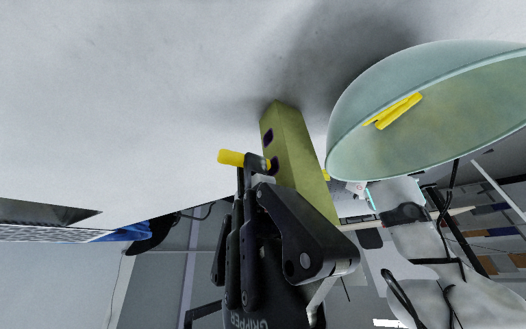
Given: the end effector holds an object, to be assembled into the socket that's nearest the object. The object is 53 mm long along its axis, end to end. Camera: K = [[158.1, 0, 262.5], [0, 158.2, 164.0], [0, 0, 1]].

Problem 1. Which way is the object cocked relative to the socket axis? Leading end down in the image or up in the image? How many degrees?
Up, 1°
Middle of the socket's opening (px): (272, 166)
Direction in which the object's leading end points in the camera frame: [0.85, 0.19, 0.50]
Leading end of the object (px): (268, 166)
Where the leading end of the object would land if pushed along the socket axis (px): (274, 167)

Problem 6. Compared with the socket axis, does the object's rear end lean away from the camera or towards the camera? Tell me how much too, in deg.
0°
